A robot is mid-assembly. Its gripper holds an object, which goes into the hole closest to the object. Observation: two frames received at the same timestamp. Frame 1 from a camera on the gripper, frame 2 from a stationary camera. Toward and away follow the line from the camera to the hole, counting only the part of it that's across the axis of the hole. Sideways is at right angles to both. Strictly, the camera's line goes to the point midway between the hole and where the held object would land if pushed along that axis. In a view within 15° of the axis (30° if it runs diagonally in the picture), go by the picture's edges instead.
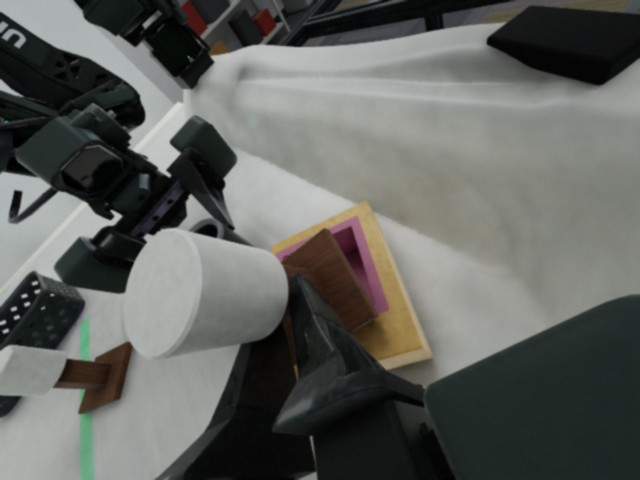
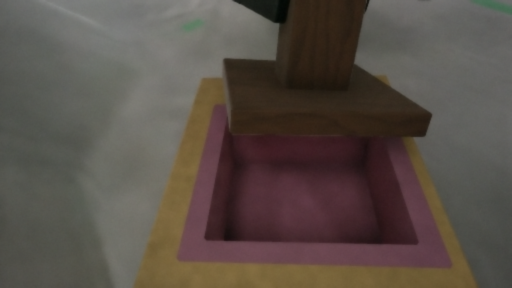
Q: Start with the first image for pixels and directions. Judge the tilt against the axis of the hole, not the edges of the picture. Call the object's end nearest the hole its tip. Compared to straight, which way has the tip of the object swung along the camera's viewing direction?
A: Away from the camera
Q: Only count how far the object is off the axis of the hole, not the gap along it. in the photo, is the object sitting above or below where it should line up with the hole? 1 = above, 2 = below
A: 2
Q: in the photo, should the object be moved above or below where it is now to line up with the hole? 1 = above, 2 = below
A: 1
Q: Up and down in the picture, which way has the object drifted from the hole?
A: Down
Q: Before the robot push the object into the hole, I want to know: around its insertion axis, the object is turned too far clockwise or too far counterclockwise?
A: Too far counterclockwise
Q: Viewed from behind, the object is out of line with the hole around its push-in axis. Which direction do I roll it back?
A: Clockwise
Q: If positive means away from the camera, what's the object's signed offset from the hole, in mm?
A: -14.2 mm
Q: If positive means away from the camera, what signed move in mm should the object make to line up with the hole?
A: +14.2 mm
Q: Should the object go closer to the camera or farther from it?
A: Farther
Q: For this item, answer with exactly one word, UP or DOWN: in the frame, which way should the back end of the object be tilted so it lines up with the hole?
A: UP
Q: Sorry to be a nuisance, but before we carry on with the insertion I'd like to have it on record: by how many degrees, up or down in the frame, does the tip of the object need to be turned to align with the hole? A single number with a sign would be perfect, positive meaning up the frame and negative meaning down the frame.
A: -15°
